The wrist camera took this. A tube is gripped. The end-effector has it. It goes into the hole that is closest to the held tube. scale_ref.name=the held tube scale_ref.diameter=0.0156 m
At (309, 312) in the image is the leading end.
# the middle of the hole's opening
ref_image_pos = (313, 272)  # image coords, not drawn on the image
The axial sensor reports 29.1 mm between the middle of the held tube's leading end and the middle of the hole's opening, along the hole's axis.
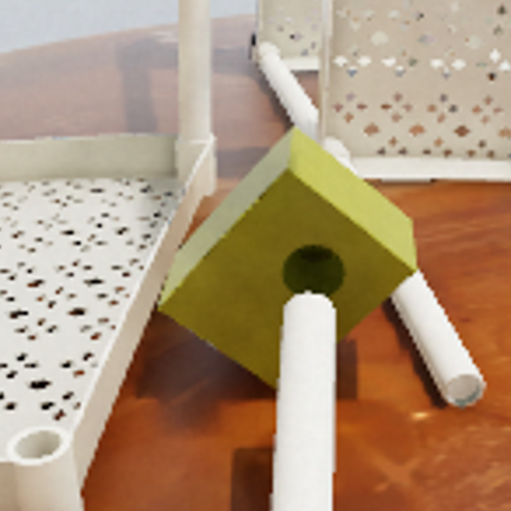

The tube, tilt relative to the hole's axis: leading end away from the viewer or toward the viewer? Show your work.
If it were straight, the tube would be seen about 28° from end-on
It's seen about 38° from end-on
Its back end leans 38 - 28 = 10° away from the viewer, so its leading end points toward the viewer
So: Toward

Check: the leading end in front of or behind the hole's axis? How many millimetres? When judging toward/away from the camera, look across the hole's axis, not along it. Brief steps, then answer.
Leading end at (309, 312), hole at (313, 272)
Gap along the axis ≈ 29.1 mm
Pushed straight in, it lands at (312, 272)
Its miss has a component of 0.1 px toward the viewer
Scale that way ≈ 2.59 px/mm
Offset = 0.1 / 2.59 = 0.0 mm
So: 0.0 mm

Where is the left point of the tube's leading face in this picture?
(283, 311)

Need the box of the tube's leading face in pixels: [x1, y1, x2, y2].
[283, 292, 334, 331]

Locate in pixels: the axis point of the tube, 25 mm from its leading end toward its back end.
(307, 363)

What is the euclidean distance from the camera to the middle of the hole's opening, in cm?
34.2 cm

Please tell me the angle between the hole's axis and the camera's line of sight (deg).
26

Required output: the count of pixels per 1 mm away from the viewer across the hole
2.6

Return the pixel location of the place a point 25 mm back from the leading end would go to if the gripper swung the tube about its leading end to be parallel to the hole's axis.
(306, 351)
